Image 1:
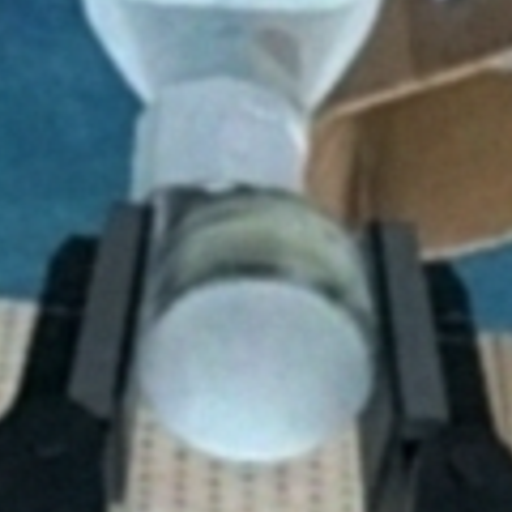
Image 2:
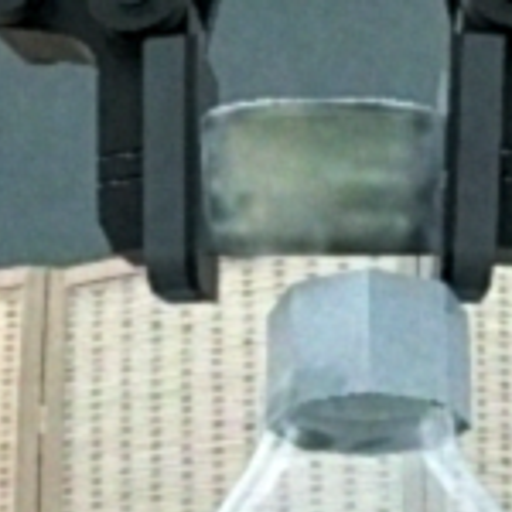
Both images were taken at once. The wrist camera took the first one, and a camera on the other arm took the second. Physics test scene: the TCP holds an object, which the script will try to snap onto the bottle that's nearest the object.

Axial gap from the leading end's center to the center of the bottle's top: 10.2 mm
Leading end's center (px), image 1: [254, 284]
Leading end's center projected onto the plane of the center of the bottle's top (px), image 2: [323, 311]
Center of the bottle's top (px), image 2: [368, 311]
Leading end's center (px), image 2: [323, 249]
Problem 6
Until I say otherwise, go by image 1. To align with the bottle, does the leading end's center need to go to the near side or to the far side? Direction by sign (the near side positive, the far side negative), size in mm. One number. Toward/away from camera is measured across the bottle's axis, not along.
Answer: 0.0
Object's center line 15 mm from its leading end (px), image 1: [255, 342]
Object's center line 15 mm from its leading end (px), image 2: [323, 149]
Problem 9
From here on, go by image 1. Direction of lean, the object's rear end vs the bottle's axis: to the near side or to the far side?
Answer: Near side
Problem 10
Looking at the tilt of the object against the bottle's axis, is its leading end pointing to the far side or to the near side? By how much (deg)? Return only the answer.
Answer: 33.2° to the far side
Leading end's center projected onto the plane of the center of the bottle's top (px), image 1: [255, 223]
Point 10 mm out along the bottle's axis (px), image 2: [366, 251]
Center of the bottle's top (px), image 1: [216, 222]
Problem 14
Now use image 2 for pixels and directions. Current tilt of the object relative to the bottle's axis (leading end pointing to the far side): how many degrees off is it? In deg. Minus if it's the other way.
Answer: 33.2
